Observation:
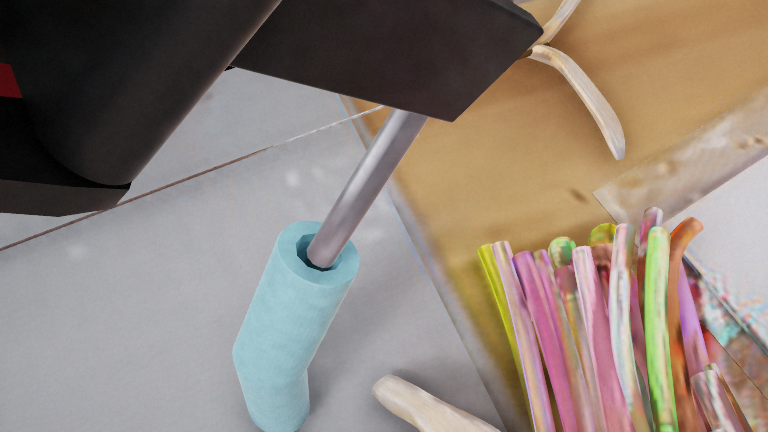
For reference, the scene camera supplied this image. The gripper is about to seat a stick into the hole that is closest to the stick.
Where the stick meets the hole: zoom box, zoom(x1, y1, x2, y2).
zoom(240, 160, 450, 370)
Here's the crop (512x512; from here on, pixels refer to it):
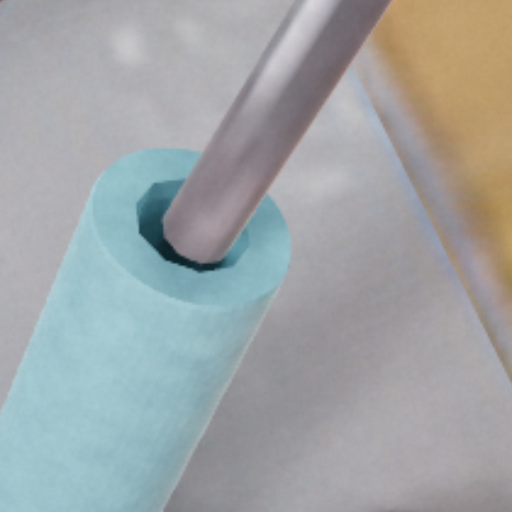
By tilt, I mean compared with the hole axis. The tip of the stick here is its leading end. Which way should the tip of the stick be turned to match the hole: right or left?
Right
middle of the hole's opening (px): (193, 224)
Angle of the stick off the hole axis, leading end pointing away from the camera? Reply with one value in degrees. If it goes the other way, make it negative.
2
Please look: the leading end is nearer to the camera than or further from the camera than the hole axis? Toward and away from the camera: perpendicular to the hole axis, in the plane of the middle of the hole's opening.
nearer
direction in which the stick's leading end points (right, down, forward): [-0.42, 0.62, 0.67]
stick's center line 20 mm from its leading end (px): (281, 99)
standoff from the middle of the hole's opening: 3 mm
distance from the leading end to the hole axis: 4 mm
